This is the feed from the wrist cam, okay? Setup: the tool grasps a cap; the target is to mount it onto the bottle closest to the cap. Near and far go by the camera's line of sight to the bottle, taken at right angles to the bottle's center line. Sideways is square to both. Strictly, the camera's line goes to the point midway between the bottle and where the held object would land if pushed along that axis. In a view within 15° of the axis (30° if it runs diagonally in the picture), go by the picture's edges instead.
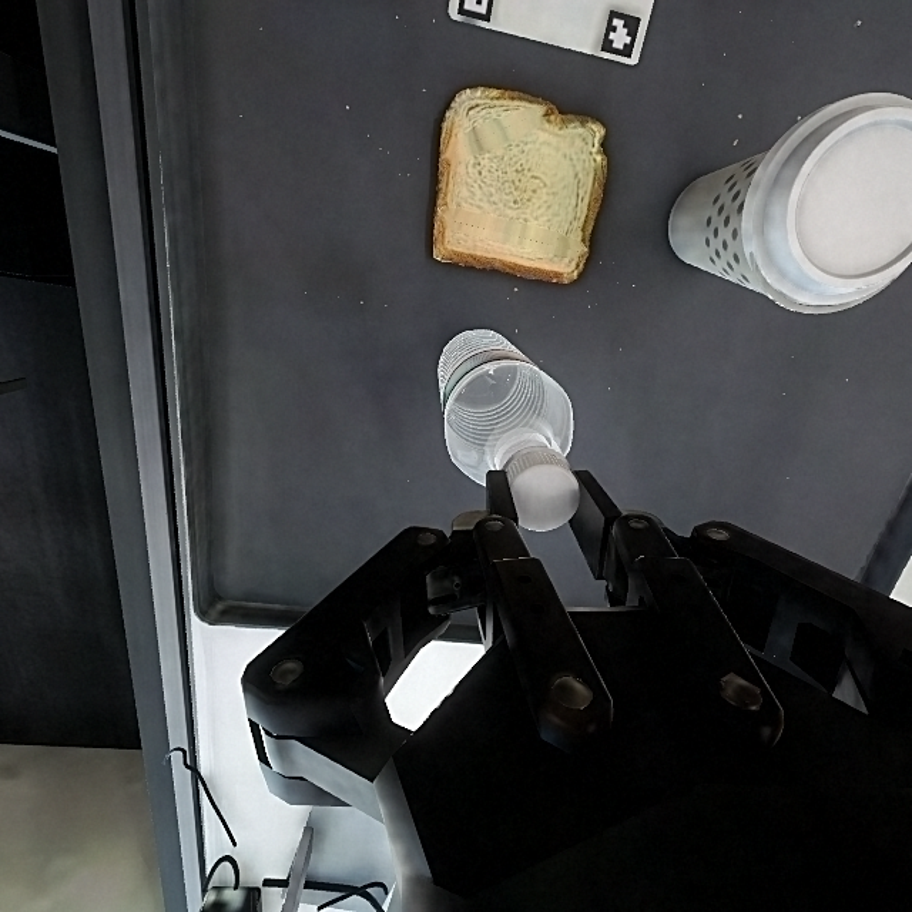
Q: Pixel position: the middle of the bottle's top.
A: (527, 467)
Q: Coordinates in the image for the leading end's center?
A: (534, 479)
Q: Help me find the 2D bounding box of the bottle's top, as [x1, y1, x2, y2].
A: [498, 439, 557, 493]
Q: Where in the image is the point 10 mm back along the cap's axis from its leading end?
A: (540, 491)
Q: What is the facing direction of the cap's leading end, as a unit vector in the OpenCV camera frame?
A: [-0.03, -0.36, 0.93]
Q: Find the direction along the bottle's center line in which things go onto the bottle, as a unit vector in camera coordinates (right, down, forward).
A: [-0.05, -0.37, 0.93]
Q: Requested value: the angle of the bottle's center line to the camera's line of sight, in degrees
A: 25.8
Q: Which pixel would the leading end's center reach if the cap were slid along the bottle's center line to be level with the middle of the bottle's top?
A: (533, 476)
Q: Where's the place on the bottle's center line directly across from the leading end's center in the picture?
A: (529, 470)
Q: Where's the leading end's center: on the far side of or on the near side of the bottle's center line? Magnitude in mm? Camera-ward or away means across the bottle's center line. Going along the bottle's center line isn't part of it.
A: 5 mm to the far side
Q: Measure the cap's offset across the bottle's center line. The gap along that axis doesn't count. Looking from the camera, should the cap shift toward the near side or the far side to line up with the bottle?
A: Near side
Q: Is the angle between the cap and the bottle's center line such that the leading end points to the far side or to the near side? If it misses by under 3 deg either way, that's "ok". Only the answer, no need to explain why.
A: ok
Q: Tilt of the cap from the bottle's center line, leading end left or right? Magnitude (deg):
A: 0.7 deg right
